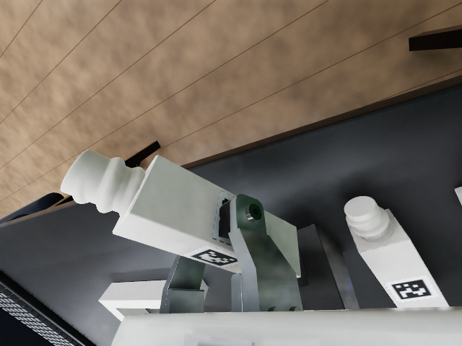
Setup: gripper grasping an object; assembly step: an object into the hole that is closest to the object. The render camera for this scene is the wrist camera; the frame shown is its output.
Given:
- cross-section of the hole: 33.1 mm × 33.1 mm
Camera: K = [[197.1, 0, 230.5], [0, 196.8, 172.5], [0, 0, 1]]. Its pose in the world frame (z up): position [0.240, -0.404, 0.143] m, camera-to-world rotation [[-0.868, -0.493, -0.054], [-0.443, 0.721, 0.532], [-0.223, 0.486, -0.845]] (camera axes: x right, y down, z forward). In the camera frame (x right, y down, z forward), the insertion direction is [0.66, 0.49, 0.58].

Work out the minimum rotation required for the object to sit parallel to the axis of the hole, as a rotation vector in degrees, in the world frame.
[2, -7, -11]

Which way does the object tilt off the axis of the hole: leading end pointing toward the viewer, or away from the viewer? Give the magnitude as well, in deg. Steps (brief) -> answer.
Leading end at (280, 254)
50 mm back along its center line: (220, 229)
If it were straight, that would be at (232, 231)
The difference has a component of 13.2 px away from the viewer
At about 1.22 px/mm, that's 13.2 / 1.22 = 10.8 mm
Its tail end leans asin(10.8 / 50) = 12° that way, so its leading end points toward the viewer
Final answer: toward, 12°

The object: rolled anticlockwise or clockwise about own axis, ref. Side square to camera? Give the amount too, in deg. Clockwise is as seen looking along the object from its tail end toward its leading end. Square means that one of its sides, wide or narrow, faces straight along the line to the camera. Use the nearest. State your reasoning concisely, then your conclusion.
Across its leading end, its midline runs from (279, 232) to (281, 280)
Square to the camera, that would run from (286, 232) to (272, 278)
So it's rolled about 26° anticlockwise
Final answer: anticlockwise, 26°

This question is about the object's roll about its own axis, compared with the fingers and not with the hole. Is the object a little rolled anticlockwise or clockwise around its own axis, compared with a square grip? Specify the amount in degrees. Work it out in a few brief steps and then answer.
Across its leading end, its midline runs from (279, 232) to (281, 280)
Square in the fingers, that would run from (278, 232) to (281, 280)
So it's rolled about 1° clockwise
Final answer: clockwise, 1°

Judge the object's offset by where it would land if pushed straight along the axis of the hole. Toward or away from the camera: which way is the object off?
Toward the camera

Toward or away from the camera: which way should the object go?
Away from the camera

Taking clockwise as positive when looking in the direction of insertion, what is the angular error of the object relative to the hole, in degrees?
8°

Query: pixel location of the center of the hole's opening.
(283, 265)

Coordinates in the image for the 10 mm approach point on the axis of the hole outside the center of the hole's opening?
(276, 263)

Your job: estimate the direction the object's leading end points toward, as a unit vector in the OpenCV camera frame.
[0.79, 0.46, 0.40]

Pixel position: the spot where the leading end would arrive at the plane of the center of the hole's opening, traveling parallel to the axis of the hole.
(299, 264)
